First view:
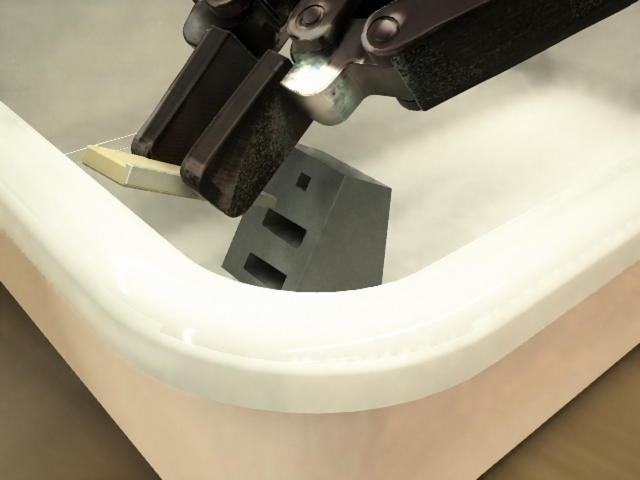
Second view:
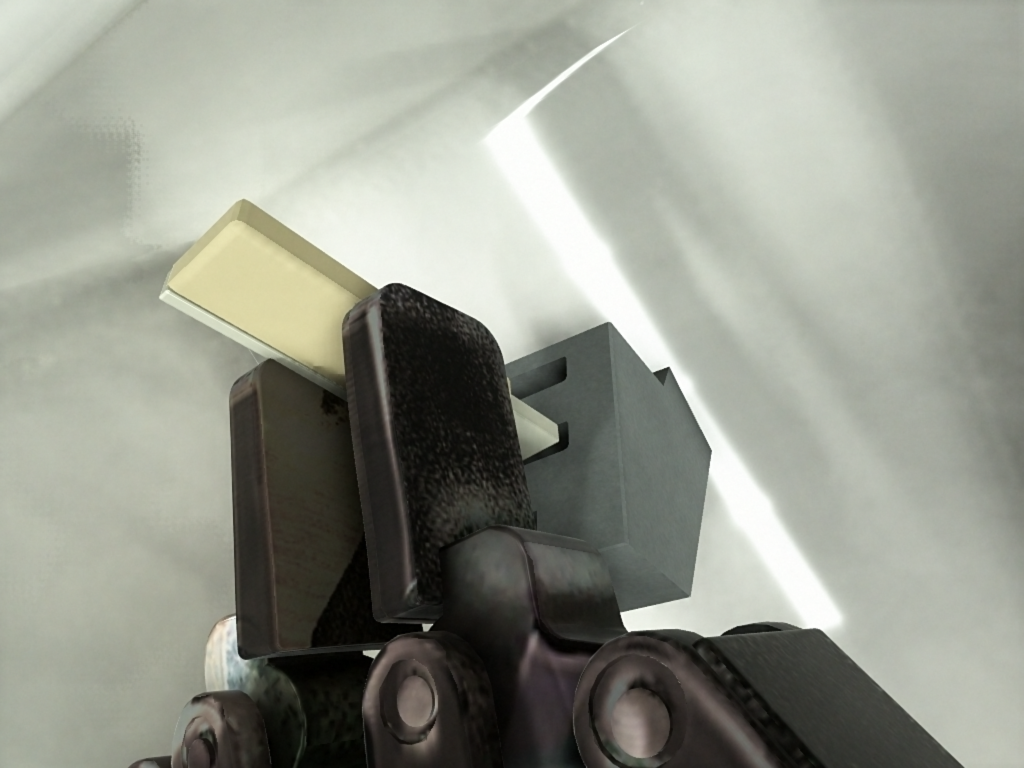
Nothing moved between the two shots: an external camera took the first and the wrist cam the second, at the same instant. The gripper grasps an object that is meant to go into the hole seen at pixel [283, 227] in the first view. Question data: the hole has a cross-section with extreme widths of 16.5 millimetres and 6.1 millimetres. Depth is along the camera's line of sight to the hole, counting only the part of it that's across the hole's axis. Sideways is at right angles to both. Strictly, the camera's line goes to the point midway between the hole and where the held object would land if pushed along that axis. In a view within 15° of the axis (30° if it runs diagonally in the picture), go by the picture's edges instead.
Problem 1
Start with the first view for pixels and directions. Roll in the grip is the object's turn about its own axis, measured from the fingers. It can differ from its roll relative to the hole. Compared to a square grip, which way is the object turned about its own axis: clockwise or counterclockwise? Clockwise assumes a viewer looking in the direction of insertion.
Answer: counterclockwise
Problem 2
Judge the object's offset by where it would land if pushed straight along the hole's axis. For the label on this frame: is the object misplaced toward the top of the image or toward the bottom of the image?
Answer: Top
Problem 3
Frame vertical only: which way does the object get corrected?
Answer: Toward the bottom
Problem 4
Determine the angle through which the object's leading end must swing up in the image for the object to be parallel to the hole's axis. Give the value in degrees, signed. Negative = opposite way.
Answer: -1
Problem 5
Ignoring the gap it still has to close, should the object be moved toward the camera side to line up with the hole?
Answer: Yes
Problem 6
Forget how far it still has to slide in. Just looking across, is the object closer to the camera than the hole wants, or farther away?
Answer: farther away
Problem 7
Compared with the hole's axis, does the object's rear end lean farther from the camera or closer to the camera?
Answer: closer
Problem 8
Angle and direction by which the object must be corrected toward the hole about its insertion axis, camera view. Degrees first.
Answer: 3° clockwise
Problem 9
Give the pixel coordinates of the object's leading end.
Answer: (260, 195)
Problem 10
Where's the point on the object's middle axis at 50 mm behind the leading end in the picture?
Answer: (125, 168)
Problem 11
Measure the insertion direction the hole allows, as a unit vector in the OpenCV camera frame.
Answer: [0.63, 0.10, 0.77]
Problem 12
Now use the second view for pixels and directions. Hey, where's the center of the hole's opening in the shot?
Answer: (526, 450)
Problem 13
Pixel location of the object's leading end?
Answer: (529, 449)
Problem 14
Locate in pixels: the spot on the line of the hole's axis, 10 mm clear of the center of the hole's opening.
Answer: (492, 421)
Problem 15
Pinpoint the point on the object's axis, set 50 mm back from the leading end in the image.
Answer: (243, 275)
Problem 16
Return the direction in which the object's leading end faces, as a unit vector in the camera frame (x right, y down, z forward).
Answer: [0.67, 0.45, 0.59]
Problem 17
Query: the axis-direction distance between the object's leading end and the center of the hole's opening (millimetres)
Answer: 7.8 mm
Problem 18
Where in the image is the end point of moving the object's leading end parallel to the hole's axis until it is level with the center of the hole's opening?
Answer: (555, 472)
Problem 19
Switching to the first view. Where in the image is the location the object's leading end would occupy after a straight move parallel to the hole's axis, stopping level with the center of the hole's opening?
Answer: (279, 199)
